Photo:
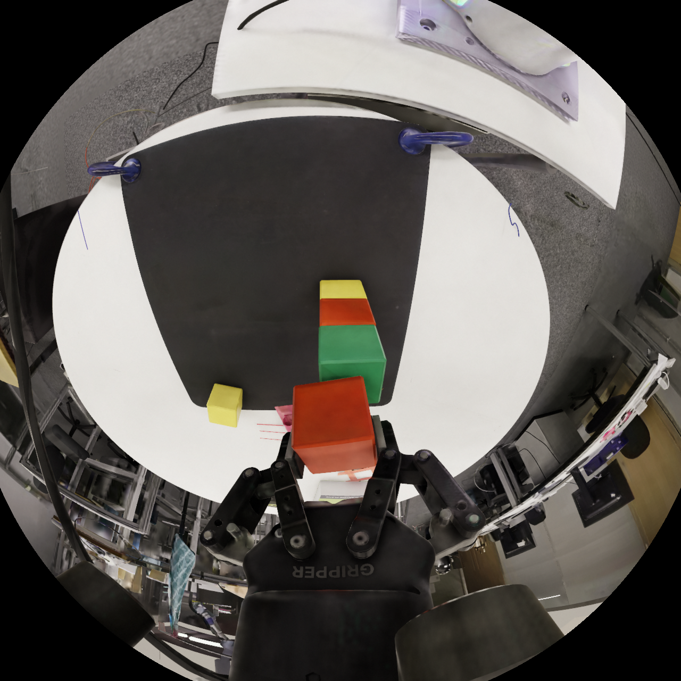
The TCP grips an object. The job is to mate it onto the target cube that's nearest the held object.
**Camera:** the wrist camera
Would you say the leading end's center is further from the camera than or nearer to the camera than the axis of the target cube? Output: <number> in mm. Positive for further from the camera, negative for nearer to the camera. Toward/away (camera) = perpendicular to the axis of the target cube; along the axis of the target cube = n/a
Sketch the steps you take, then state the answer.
Leading end at (333, 399), target cube at (352, 385)
Gap along the axis ≈ 7.3 mm
Pushed straight on, it lands at (332, 392)
Its miss has a component of 4.9 px further from the camera
Scale that way ≈ 0.87 px/mm
Offset = 4.9 / 0.87 = 5.6 mm
Answer: 5.6

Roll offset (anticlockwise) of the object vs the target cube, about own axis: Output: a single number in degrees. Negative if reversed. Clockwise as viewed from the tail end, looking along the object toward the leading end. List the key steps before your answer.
Across its leading end, its midline runs from (302, 403) to (365, 394)
Matched to the target cube, that would run from (301, 400) to (364, 397)
So it's rolled about 10° anticlockwise
Answer: 10

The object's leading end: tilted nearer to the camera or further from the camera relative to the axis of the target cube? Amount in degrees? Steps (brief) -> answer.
If it were straight, the object would be seen about 49° from end-on
It's seen about 54° from end-on
Its tail end leans 54 - 49 = 5° further from the camera, so its leading end points nearer to the camera
Answer: nearer, 5°

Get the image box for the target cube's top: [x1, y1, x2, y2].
[319, 360, 386, 406]

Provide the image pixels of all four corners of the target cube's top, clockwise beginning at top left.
(319, 363), (386, 360), (379, 403), (322, 406)

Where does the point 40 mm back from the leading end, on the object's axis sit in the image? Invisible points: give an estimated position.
(337, 446)

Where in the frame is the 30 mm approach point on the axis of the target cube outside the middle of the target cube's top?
(356, 416)

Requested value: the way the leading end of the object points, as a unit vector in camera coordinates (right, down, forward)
[-0.08, -0.65, 0.75]

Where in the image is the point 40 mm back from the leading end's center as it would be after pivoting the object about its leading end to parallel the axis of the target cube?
(336, 444)
